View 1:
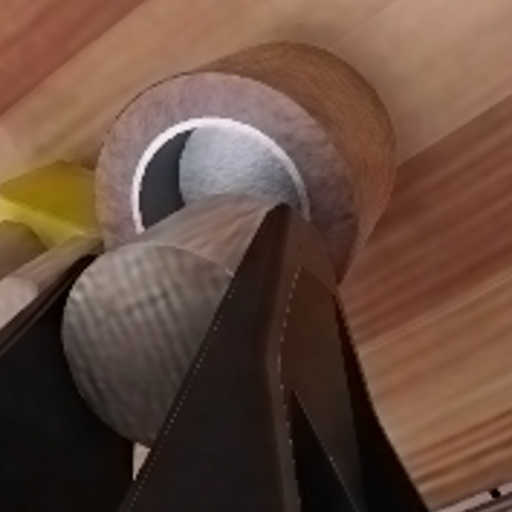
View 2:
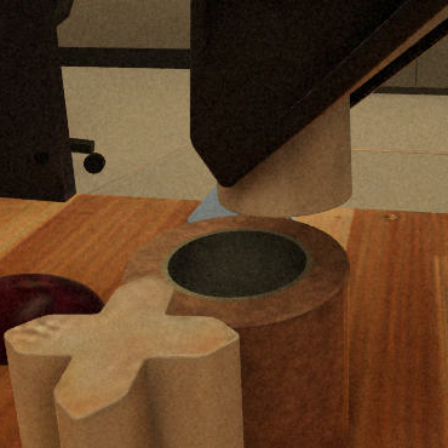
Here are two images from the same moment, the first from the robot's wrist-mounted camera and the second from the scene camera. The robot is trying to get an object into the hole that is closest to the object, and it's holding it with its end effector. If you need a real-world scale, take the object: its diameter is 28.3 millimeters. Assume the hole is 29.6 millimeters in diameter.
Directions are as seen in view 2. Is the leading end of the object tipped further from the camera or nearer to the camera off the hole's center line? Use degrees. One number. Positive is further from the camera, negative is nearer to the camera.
-5
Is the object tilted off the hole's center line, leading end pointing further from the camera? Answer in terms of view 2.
no
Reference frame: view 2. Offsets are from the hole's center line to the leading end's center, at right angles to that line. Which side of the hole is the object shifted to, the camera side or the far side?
The far side, 1 mm.
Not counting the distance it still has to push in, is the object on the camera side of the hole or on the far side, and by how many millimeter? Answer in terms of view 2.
On the far side, 1 mm.
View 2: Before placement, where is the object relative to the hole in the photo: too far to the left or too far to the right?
It's too far to the right.
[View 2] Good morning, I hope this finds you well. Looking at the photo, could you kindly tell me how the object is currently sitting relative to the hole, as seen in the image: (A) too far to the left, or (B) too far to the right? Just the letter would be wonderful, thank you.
B
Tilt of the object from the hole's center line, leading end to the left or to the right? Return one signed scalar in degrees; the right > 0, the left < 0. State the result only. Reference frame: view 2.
2
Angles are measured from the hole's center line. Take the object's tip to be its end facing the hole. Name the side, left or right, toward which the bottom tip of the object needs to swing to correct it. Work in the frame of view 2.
left
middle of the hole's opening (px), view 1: [217, 211]
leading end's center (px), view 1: [238, 281]
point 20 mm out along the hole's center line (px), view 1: [169, 251]
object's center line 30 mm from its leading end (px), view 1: [162, 353]
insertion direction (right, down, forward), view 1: [0.44, -0.15, 0.89]
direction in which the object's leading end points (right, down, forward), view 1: [0.41, -0.07, 0.91]
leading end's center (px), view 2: [285, 195]
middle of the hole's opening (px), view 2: [237, 260]
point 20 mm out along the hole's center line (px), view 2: [233, 173]
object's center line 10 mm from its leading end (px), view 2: [282, 149]
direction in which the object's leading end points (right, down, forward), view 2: [0.05, 0.98, 0.22]
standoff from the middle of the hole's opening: 14 mm
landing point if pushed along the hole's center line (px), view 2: [286, 256]
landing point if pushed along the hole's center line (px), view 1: [266, 250]
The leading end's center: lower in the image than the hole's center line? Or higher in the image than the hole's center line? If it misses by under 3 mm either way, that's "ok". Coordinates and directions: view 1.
lower
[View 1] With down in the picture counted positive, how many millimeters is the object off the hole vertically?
6 mm
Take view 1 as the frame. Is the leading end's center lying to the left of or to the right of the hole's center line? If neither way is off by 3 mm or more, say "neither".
right
